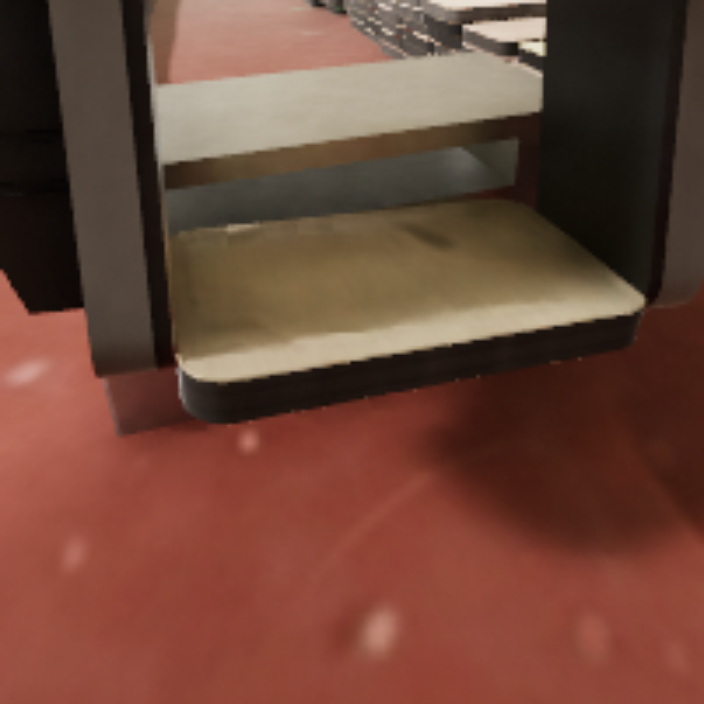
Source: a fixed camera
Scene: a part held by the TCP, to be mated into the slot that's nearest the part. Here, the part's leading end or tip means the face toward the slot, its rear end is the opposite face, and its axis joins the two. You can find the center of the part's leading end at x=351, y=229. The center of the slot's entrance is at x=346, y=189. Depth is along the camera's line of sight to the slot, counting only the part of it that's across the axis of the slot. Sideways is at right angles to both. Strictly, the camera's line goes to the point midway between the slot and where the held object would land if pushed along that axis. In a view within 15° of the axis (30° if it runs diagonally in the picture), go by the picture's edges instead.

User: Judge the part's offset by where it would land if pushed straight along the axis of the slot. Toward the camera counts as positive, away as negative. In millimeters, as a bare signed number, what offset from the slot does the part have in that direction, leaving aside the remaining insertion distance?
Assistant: -4
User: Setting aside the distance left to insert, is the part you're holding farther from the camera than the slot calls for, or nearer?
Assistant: Farther
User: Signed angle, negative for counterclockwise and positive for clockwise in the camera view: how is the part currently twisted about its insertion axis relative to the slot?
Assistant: 4.0°
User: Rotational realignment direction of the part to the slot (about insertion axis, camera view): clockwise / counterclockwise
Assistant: counterclockwise
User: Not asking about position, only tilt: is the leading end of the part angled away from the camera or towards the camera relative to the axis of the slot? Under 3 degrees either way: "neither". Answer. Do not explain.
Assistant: neither
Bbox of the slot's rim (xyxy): [143, 137, 519, 246]
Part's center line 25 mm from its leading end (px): x=432, y=341
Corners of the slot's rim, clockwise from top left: x=143, y=194, x=519, y=137, x=514, y=185, x=153, y=246
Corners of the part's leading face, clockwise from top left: x=168, y=231, x=509, y=196, x=504, y=227, x=172, y=267
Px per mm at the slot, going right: 7.7
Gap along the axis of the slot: 2 mm
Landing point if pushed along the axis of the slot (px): x=346, y=221
